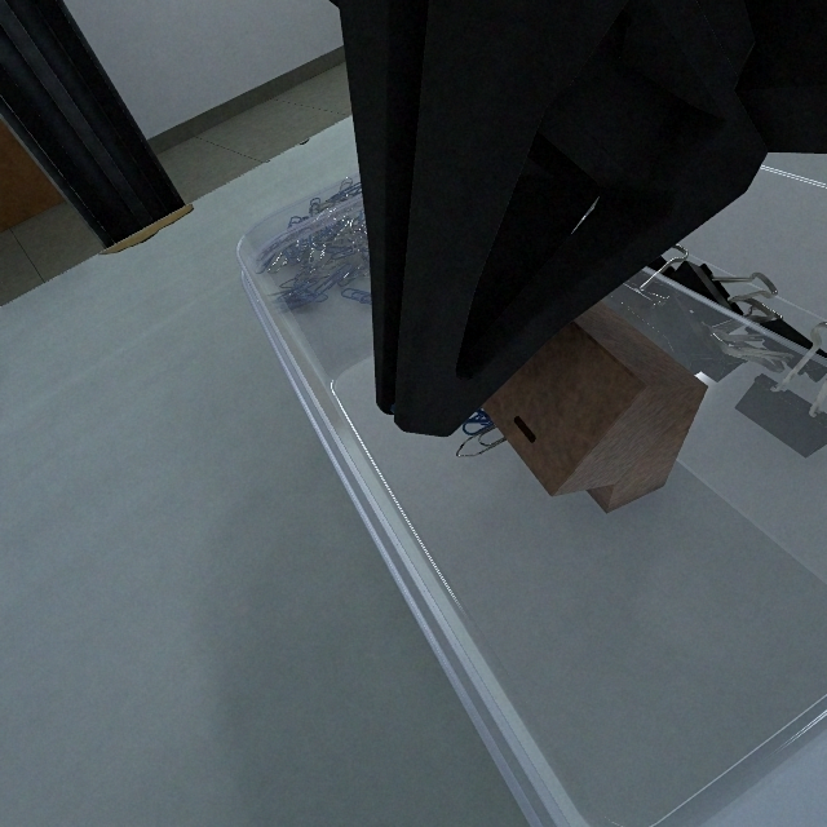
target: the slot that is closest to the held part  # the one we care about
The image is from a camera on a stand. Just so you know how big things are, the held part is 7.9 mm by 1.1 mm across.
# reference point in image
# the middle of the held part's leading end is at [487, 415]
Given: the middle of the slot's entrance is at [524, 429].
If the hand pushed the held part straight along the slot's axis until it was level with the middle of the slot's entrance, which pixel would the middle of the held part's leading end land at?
[525, 413]
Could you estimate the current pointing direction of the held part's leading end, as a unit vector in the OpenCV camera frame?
[0.80, 0.03, 0.60]
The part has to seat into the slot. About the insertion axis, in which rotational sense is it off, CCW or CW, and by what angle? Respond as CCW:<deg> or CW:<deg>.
CCW:14.2
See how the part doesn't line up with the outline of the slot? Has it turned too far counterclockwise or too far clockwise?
counterclockwise
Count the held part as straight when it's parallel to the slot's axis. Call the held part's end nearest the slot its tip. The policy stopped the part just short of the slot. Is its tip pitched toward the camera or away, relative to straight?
Its tip is pitched away from the camera.
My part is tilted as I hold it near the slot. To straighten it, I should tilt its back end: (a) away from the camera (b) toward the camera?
a
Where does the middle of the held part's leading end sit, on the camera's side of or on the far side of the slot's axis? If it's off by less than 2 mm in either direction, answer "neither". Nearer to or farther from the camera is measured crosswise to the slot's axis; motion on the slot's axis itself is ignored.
neither
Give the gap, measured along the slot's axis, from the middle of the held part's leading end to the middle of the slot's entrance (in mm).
14 mm
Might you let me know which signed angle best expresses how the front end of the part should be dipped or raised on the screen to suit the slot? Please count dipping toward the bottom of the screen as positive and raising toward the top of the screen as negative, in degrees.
-3.1°
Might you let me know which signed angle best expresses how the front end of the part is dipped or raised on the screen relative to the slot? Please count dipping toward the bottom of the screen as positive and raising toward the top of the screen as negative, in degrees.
+3.1°
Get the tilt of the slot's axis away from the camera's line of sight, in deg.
41.8 degrees
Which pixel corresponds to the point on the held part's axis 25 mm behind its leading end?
[405, 412]
